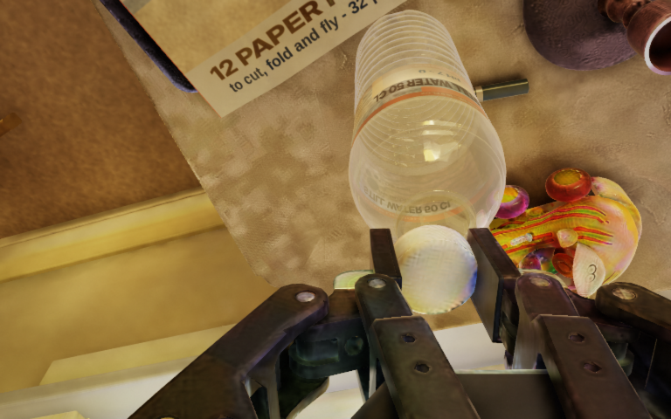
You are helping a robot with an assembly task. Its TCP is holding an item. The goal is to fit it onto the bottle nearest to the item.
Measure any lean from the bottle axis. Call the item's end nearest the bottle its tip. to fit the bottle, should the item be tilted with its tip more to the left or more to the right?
right
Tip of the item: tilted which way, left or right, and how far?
5.3° to the left
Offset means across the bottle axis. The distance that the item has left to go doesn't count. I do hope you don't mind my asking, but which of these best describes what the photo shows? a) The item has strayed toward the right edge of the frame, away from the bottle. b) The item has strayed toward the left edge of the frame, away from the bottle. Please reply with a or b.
b
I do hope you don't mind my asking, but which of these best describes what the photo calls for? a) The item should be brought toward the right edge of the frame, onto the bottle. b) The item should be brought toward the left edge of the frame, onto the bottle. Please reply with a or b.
a
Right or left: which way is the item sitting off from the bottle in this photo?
left
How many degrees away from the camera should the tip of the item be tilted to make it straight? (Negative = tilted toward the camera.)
-12.4°
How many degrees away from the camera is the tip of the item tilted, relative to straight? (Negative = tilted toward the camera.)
12.4°
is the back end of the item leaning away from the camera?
no
